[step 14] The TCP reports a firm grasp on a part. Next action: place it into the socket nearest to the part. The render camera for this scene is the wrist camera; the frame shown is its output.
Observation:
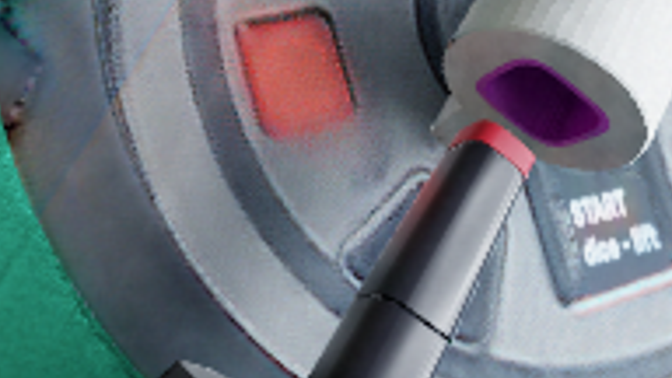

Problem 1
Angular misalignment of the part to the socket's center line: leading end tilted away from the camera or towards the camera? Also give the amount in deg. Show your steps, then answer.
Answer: If it were straight, the part would be seen about 62° from end-on
It's seen about 60° from end-on
Its tail end leans 62 - 60 = 2° towards the camera, so its leading end points away from the camera
Final answer: 2° away
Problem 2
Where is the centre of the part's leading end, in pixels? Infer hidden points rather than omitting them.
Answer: (497, 143)
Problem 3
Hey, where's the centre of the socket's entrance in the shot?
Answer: (540, 105)
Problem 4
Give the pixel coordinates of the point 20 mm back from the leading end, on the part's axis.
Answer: (447, 235)
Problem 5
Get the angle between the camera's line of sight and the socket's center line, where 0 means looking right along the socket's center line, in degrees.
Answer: 59
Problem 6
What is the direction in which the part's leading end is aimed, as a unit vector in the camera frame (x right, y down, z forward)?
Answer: [0.47, -0.79, 0.40]
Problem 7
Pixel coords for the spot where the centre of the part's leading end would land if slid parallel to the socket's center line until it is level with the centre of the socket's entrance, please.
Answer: (520, 100)
